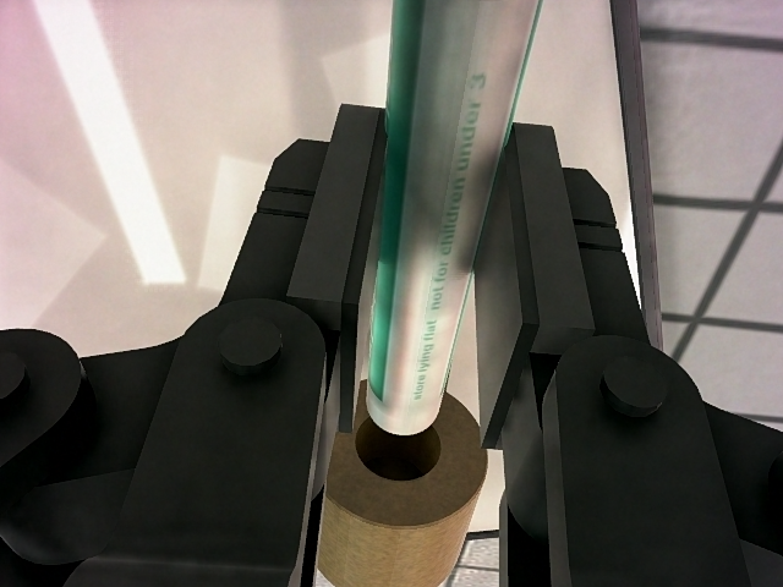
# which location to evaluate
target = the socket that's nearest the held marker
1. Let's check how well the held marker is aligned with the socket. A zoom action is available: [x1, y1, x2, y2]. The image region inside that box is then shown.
[160, 160, 580, 580]
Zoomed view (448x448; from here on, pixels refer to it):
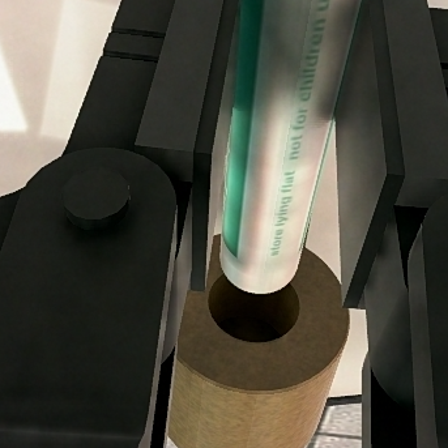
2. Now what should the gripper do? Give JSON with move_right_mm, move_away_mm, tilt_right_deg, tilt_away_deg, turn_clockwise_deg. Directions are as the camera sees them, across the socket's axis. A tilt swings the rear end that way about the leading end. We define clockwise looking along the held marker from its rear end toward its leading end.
{"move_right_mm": 0.5, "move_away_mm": 0.3, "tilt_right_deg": 0, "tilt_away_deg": 10, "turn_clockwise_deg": 0}
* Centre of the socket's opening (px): (254, 302)
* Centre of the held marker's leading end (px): (258, 260)
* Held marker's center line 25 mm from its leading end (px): (270, 185)
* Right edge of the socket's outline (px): (299, 310)
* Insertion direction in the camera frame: [-0.10, 0.75, 0.65]
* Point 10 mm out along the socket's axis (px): (259, 271)
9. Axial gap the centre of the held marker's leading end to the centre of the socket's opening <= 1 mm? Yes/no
No
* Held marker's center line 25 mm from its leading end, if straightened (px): (274, 165)
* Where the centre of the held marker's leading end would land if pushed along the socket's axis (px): (251, 303)
